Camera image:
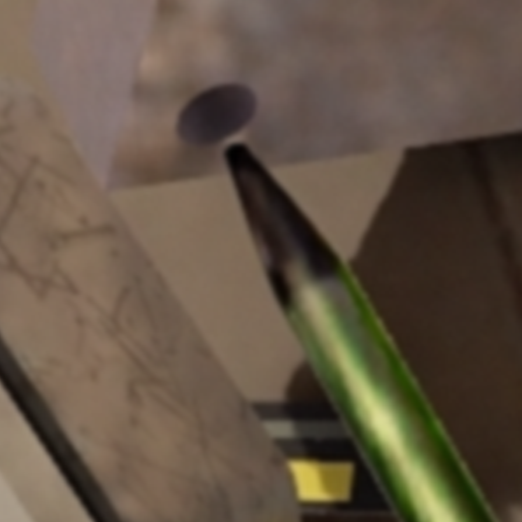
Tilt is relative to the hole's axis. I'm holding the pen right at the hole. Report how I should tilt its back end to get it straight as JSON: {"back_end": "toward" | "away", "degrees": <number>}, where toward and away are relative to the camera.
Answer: {"back_end": "toward", "degrees": 12}
